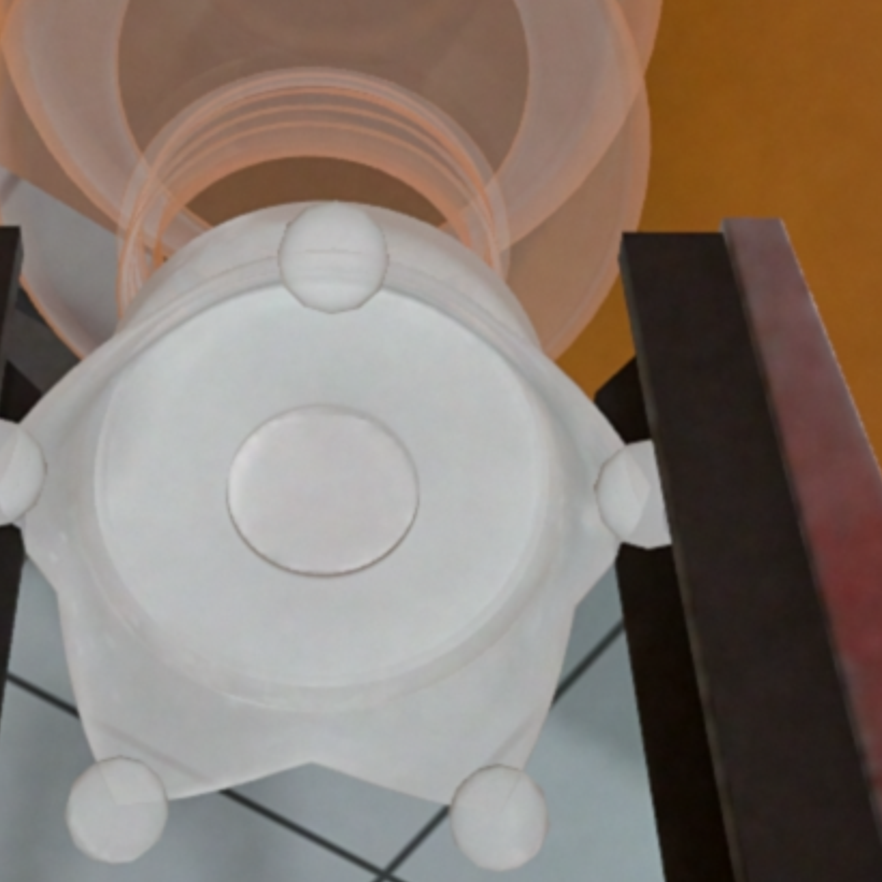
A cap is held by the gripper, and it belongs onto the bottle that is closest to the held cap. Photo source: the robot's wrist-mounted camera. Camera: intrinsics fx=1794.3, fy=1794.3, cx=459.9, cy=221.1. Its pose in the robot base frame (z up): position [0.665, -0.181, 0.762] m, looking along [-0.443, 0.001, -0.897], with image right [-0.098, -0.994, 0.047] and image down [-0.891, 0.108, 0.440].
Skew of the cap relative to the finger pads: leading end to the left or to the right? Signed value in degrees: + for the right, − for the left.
2
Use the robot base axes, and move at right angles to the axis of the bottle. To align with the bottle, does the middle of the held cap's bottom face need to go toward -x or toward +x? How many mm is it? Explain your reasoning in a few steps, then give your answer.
Move to the right ≈ -2.1 mm, along [-0.17, -0.98, 0.00]
Move further from the camera ≈ 2.0 mm, along [-0.98, 0.17, 0.00]
x: -2.1 × -0.17 + 2.0 × -0.98 = -1.6 mm
Answer: -x, 1.6 mm
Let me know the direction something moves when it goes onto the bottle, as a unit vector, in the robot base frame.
[0.00, 0.00, -1.00]
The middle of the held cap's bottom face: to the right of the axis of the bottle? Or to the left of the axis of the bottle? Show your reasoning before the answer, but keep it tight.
Leading end at [326, 416], bottle at [308, 307]
Gap along the axis ≈ 22.6 mm
Pushed straight on, it lands at [331, 290]
Its miss has a component of 21.5 px to the right
Scale that way ≈ 10.35 px/mm
Offset = 21.5 / 10.35 = 2.1 mm
Answer: Right
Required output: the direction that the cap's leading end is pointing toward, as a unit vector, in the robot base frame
[-0.15, 0.02, -0.99]
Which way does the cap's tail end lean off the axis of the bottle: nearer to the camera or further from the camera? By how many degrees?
Nearer, 9°
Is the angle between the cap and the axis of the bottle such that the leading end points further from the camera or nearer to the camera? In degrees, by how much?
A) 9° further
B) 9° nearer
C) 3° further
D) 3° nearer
A
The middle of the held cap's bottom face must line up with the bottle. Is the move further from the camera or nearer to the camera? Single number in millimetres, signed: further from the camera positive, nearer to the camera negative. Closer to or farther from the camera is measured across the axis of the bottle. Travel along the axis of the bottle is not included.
2.0
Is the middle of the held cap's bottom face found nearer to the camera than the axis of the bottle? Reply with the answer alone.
Yes
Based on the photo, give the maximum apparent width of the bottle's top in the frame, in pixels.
379 px
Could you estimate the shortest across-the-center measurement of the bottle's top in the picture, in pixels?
325 px
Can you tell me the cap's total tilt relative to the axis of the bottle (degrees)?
9°
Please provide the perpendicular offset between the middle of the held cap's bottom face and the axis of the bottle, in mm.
2.8 mm
